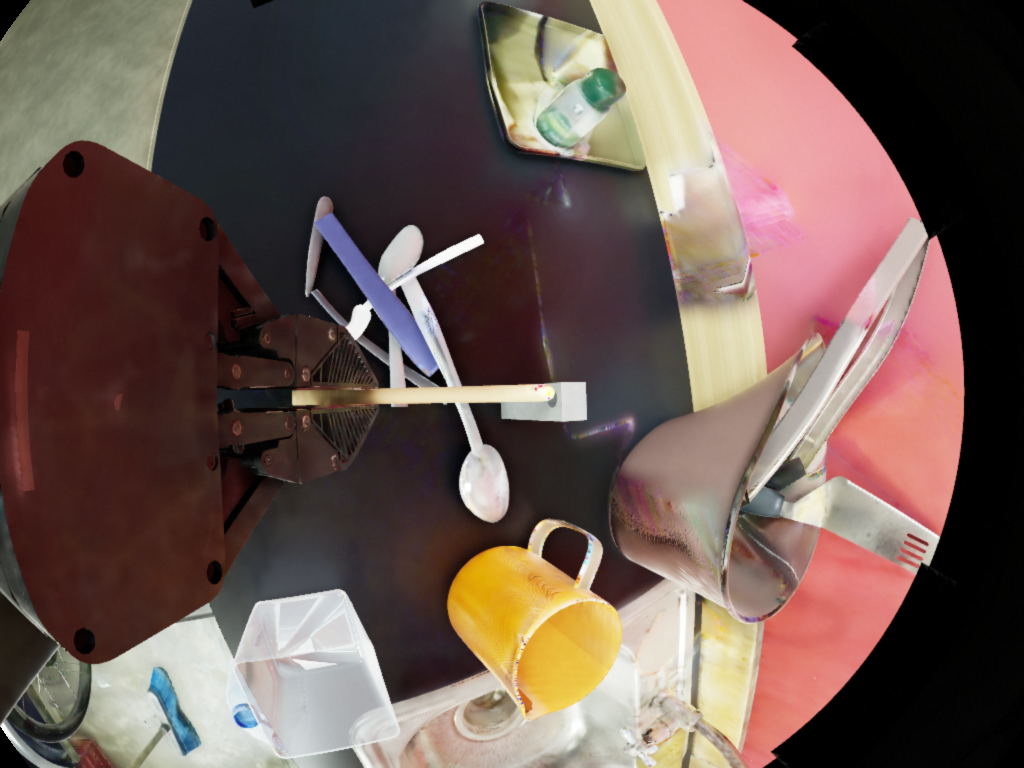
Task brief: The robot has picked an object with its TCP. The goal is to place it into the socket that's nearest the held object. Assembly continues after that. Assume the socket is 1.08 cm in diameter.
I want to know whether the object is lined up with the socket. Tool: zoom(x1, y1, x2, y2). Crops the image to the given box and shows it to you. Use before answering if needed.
zoom(500, 350, 600, 450)
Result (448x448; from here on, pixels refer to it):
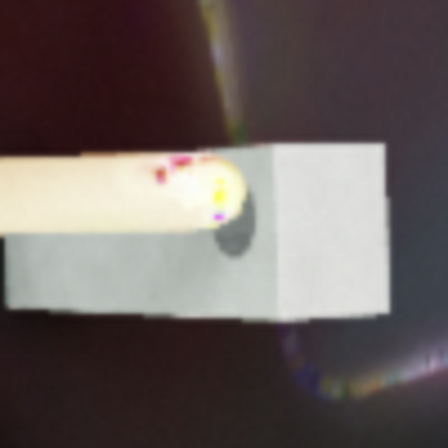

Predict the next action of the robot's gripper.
Swing the object's back end 3.3° toward the viewer, pivoting on its leading end. Shift the object 3.4 mm toward the bottom of the picture and 8.8 mm away from the viewer. Then guide it straight in.

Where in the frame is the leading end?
(239, 190)

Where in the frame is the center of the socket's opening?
(233, 217)

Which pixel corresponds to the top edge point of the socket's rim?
(232, 175)

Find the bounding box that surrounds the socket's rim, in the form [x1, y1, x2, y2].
[211, 176, 256, 257]

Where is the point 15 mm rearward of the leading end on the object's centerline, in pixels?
(132, 193)

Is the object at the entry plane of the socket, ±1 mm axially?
no

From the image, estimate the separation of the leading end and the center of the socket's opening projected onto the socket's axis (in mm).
4.6 mm

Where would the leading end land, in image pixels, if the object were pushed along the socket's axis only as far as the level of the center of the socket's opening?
(270, 189)
